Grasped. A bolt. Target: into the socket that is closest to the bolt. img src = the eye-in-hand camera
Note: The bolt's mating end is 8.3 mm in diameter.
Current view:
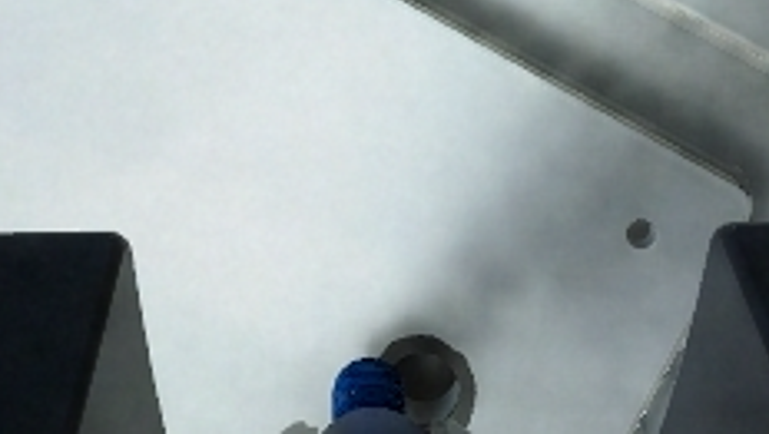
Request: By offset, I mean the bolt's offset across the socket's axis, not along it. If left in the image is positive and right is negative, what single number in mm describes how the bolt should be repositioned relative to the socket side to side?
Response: -6.2 mm
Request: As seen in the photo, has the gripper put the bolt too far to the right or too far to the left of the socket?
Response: It has put it too far to the left.
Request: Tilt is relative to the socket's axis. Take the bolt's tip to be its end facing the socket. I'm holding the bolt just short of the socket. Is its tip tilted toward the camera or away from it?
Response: Toward the camera.
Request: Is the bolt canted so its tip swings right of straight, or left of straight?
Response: Left
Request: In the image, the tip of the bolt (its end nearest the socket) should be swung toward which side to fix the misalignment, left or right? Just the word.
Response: right
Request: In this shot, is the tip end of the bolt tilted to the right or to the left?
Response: It's tilted to the left.
